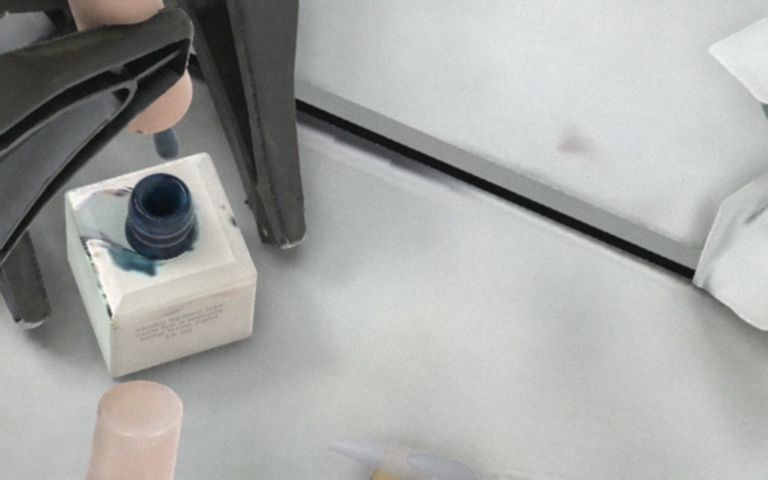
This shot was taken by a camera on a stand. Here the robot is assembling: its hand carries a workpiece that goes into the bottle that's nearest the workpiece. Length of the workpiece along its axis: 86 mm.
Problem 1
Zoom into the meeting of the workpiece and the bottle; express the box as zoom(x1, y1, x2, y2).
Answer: zoom(70, 60, 290, 280)
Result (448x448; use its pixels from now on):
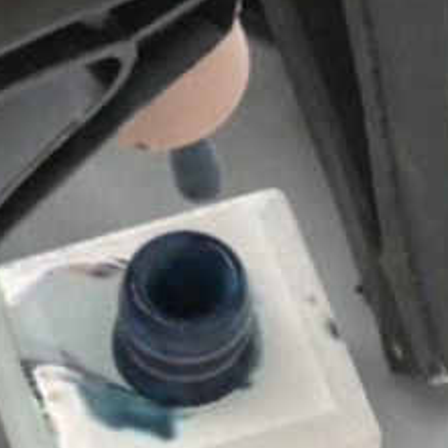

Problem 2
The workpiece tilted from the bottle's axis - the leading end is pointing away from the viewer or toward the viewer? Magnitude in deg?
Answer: 6° away

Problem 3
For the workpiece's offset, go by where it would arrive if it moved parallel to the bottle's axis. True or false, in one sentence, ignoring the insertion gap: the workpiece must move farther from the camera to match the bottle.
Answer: False, it must not move farther from the camera.

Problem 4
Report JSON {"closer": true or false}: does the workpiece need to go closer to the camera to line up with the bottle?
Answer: {"closer": true}
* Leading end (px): (201, 186)
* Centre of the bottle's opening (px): (185, 279)
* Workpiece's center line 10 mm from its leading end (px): (185, 141)
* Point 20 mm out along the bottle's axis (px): (188, 170)
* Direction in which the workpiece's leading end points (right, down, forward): [0.07, 0.37, 0.93]

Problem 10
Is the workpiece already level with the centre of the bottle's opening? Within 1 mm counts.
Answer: No
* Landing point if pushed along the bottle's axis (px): (199, 256)
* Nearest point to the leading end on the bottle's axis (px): (187, 210)
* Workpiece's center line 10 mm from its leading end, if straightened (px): (203, 130)
